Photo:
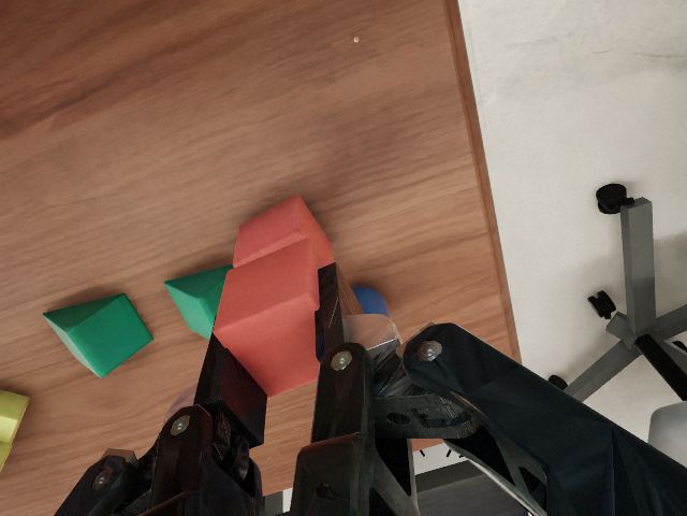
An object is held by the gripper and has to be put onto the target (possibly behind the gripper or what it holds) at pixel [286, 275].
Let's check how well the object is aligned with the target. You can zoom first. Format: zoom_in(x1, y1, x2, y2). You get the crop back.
zoom_in(180, 70, 470, 360)
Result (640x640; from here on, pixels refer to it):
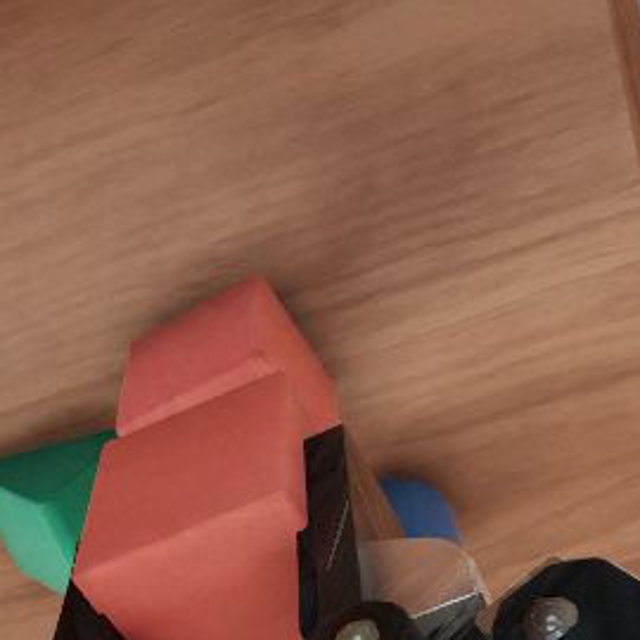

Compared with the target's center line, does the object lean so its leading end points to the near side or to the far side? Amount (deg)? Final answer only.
1 degree to the far side

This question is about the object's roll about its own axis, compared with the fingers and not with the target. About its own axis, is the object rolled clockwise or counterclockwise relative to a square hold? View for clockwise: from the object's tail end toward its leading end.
clockwise

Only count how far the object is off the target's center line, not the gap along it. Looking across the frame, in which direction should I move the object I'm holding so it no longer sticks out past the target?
To the left.

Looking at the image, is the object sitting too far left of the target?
No

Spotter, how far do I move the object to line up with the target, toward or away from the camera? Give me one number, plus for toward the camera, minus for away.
-11.9 mm

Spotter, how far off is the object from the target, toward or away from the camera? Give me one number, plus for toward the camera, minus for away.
+11.9 mm

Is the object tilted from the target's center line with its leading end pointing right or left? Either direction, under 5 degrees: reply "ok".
ok

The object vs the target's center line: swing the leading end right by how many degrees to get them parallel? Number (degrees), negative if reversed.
-1

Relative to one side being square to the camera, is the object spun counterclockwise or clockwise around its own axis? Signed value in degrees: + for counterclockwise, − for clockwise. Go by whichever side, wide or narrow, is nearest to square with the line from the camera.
27

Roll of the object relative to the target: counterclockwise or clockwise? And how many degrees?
5 degrees clockwise

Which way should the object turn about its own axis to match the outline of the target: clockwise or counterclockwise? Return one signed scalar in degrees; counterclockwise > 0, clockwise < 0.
5
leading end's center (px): (238, 480)
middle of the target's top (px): (234, 454)
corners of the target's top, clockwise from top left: (111, 430), (263, 350), (350, 476), (208, 546)
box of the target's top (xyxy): [111, 350, 350, 546]
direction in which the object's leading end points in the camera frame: [-0.09, -0.54, 0.84]
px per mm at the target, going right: 5.9
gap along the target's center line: 23.6 mm
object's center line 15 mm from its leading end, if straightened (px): (239, 547)
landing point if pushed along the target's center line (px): (238, 395)
